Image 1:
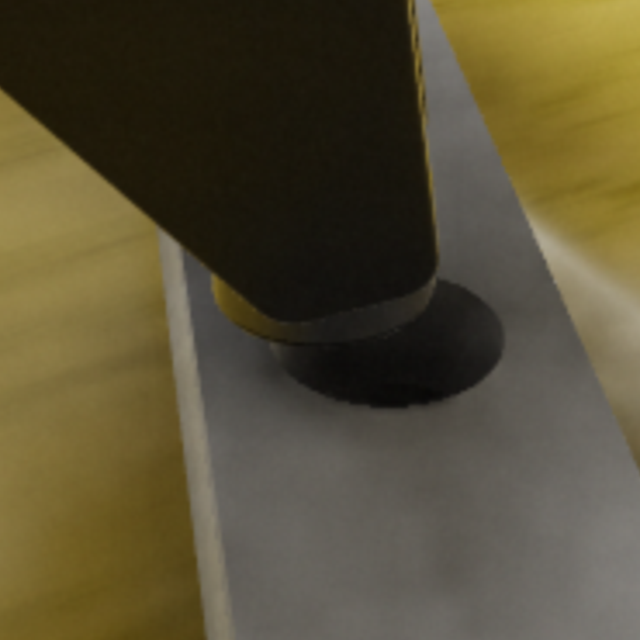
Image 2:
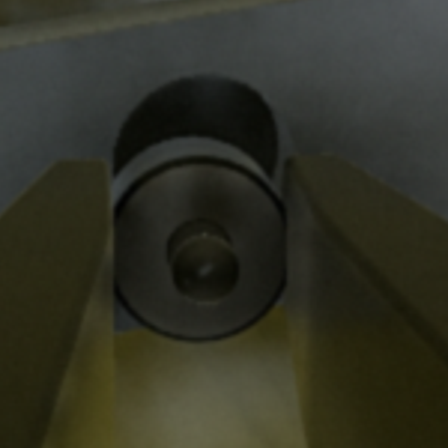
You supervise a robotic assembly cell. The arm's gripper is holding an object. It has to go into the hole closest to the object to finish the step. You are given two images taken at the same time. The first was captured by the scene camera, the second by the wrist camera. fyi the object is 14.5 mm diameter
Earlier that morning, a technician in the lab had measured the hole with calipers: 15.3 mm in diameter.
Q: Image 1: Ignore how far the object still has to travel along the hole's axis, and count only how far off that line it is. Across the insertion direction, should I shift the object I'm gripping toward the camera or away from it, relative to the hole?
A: I should shift it toward the camera.

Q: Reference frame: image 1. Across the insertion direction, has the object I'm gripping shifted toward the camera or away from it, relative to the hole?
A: It has shifted away from the camera.

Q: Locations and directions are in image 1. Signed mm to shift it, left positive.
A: -4 mm
